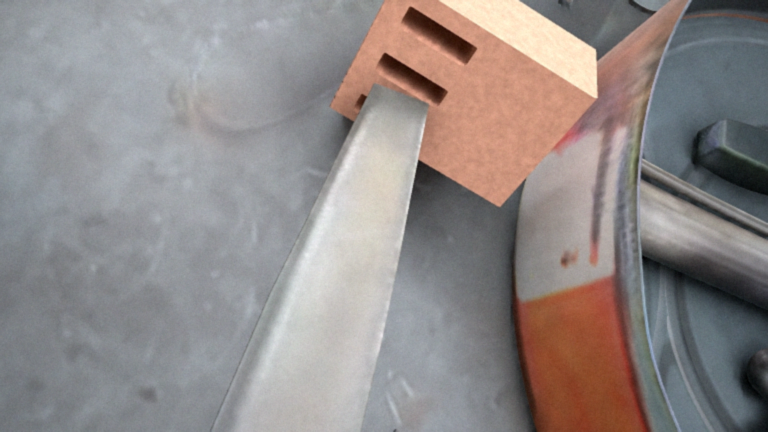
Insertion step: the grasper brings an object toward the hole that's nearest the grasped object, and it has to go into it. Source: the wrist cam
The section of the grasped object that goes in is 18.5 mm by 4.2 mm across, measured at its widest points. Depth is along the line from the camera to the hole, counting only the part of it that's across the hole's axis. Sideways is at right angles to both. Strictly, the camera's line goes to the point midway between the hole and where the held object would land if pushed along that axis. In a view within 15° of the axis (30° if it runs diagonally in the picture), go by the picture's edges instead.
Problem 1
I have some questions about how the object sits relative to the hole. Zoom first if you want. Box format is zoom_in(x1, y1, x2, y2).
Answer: zoom_in(290, 50, 510, 270)
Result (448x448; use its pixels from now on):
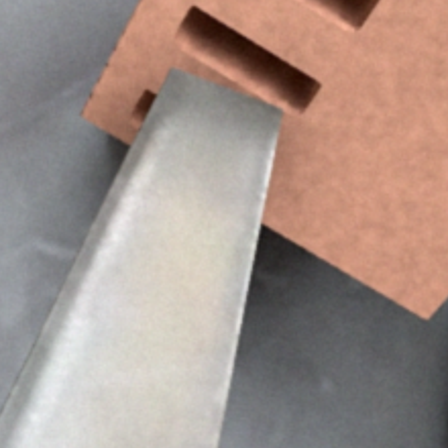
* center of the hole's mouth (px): (246, 63)
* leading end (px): (223, 98)
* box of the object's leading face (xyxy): [162, 66, 284, 130]
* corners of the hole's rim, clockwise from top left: (191, 3), (323, 83), (298, 120), (170, 42)
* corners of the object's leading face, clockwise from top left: (170, 66), (284, 108), (275, 130), (162, 88)
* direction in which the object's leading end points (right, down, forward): [0.19, -0.66, 0.73]
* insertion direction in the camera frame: [0.25, -0.61, 0.75]
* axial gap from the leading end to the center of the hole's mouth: 7 mm
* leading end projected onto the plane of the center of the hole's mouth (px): (234, 76)

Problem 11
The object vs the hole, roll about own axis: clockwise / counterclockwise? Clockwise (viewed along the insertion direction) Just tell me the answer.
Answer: counterclockwise

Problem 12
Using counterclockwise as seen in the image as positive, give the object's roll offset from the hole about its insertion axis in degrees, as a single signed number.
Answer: 9.5

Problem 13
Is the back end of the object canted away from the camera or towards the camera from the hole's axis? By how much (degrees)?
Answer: 1.4 degrees away

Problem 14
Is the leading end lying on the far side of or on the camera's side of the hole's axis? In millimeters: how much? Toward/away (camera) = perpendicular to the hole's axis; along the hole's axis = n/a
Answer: 3 mm to the far side

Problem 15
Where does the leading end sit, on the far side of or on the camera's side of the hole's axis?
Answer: far side

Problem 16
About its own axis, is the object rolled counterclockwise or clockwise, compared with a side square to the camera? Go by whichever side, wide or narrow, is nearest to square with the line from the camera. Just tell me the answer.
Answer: clockwise
